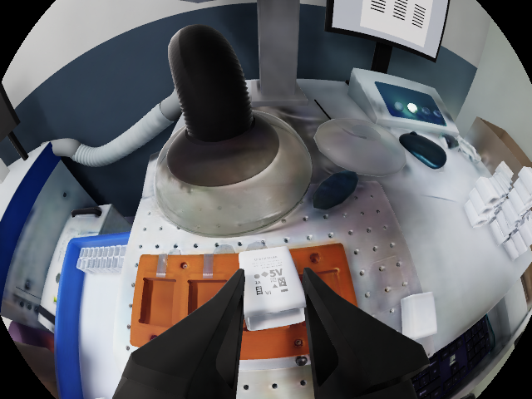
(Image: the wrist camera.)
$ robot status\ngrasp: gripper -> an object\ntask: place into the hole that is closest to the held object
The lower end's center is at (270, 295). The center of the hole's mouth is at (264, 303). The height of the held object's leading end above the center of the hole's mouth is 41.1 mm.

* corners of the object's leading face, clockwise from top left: (241, 271), (286, 265), (303, 321), (249, 331)
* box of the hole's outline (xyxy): [240, 275, 289, 331]
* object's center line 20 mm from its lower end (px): (270, 279)
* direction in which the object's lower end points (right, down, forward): [0.02, 0.84, 0.55]
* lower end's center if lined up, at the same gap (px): (262, 295)
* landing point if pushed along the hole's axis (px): (269, 303)

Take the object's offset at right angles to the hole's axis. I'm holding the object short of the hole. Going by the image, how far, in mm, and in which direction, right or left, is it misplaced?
4.9 mm, right

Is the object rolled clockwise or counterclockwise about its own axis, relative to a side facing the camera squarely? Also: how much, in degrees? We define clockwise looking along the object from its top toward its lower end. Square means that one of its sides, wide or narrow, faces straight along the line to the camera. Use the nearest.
counterclockwise, 10°

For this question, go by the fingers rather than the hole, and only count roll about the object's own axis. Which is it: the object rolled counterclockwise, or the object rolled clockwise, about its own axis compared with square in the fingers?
counterclockwise

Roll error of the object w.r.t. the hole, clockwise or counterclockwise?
counterclockwise

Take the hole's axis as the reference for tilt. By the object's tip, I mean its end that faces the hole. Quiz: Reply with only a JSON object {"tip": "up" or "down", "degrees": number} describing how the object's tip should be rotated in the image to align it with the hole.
{"tip": "up", "degrees": 19}

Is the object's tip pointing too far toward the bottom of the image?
Yes

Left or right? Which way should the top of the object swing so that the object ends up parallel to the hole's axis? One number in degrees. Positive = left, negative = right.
0
